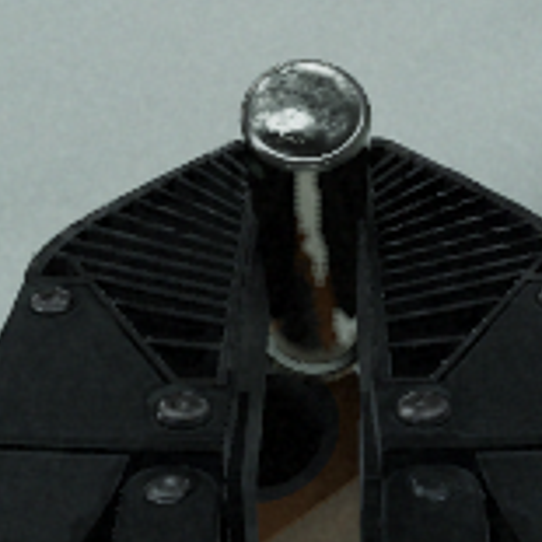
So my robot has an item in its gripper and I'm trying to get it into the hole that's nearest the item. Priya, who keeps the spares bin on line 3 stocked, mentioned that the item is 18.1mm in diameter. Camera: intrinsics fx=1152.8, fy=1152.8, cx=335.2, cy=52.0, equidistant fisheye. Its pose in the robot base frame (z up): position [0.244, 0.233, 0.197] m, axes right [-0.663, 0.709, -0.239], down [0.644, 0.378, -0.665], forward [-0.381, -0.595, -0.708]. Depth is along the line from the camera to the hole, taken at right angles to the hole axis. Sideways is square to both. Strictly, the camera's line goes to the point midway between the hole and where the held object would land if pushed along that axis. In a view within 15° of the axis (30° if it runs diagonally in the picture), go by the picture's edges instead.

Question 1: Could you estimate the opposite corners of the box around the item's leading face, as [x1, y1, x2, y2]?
[255, 274, 374, 384]
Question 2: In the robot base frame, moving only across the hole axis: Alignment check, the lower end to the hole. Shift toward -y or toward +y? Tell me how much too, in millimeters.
+y, 1.8 mm
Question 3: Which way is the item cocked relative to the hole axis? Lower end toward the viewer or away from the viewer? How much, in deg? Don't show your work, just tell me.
Away, 15°
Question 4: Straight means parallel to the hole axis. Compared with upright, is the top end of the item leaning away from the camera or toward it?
toward
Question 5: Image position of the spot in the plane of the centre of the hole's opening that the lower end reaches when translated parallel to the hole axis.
(325, 348)
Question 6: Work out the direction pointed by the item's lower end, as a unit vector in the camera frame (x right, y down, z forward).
[0.00, 0.57, 0.83]
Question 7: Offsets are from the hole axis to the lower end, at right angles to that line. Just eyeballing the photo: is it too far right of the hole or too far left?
It's too far right.
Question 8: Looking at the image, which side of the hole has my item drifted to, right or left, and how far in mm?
Right, 15.0 mm
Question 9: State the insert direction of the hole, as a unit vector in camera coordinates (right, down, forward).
[0.24, 0.67, 0.71]
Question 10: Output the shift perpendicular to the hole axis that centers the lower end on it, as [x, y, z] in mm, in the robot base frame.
[16.3, 1.8, 0.0]
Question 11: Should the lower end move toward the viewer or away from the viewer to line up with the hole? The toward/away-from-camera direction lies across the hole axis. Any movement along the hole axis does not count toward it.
Toward
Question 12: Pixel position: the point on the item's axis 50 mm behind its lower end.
(308, 172)
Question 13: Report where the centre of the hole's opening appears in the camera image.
(262, 429)
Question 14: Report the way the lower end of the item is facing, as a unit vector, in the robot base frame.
[0.05, -0.28, -0.96]
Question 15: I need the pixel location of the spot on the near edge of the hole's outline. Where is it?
(291, 478)
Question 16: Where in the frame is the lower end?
(315, 328)
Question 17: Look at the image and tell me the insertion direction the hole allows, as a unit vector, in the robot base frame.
[0.00, 0.00, -1.00]
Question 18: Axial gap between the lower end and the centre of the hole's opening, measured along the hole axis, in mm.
6.5 mm
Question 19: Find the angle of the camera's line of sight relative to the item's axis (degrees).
21°
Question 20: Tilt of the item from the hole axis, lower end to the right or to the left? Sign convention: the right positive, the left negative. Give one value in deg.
-8
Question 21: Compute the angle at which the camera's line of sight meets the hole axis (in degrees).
30°
